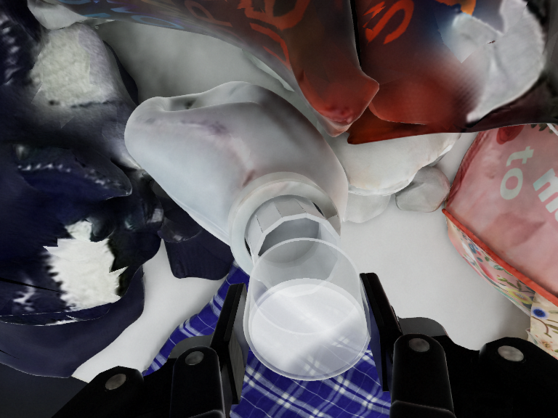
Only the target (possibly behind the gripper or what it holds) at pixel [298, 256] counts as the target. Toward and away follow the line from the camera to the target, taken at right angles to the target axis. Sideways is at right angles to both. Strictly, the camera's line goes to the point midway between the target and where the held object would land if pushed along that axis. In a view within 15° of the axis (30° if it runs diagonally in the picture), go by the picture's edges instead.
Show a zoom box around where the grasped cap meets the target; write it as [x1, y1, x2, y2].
[160, 170, 390, 400]
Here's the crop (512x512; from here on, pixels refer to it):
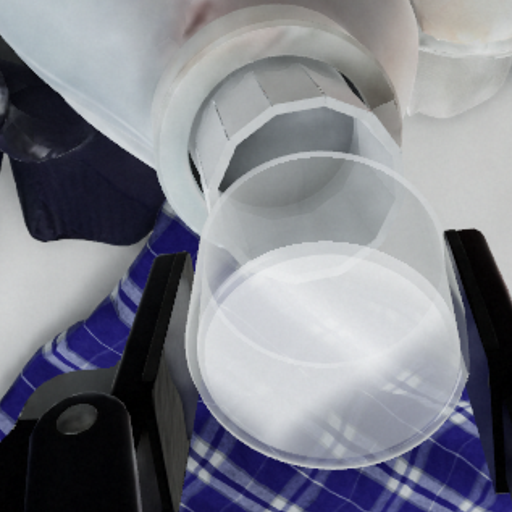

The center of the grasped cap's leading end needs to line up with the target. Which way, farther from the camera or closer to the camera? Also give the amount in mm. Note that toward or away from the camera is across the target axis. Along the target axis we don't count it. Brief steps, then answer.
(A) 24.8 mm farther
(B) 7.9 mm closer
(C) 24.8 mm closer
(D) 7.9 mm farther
Leading end at [322, 265], target at [308, 193]
Gap along the axis ≈ 11.8 mm
Pushed straight on, it lands at [307, 234]
Its miss has a component of 35.0 px farther from the camera
Scale that way ≈ 4.45 px/mm
Offset = 35.0 / 4.45 = 7.9 mm
So: B

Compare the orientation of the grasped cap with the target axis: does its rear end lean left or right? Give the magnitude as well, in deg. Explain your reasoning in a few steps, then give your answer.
Leading end at [322, 265]
20 mm back along its center line: [325, 335]
If it were straight, that would be at [354, 330]
The difference has a component of 28.6 px left
At about 6.31 px/mm, that's 28.6 / 6.31 = 4.5 mm
Its rear end leans asin(4.5 / 20) = 13° that way, so its leading end points right
So: left, 13 degrees

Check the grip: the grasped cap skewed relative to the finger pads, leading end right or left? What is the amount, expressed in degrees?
0 degrees
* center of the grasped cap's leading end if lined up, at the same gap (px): [324, 221]
